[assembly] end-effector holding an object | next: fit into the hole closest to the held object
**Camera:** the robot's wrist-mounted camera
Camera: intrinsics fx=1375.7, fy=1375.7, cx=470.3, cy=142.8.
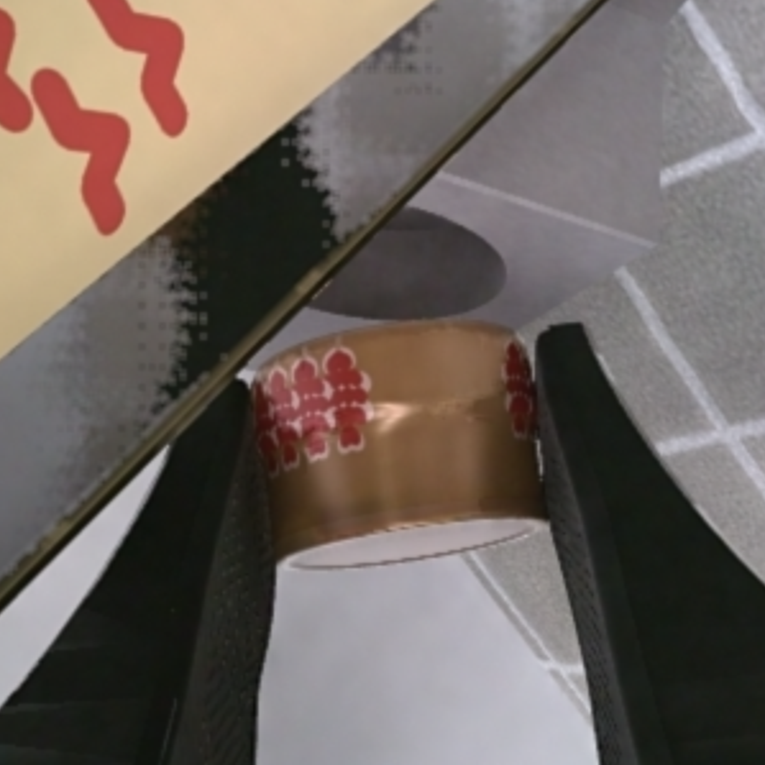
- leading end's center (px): (388, 359)
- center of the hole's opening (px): (363, 263)
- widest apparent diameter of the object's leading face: 277 px
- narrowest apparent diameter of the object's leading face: 70 px
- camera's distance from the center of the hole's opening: 16.9 cm
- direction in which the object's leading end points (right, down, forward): [-0.15, -0.91, 0.39]
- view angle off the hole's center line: 66 degrees
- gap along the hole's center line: 10.1 mm
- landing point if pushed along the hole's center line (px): (398, 283)
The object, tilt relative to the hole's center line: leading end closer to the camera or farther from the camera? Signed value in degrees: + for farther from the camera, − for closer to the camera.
-5
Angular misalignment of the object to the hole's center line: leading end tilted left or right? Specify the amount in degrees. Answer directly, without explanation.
15 degrees left
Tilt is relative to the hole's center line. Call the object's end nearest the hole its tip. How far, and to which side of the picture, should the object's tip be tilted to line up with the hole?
15° to the right
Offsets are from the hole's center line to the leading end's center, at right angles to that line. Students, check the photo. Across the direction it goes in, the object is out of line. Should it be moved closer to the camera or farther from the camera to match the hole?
Closer
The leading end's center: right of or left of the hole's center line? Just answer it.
right
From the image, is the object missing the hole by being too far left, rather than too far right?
No
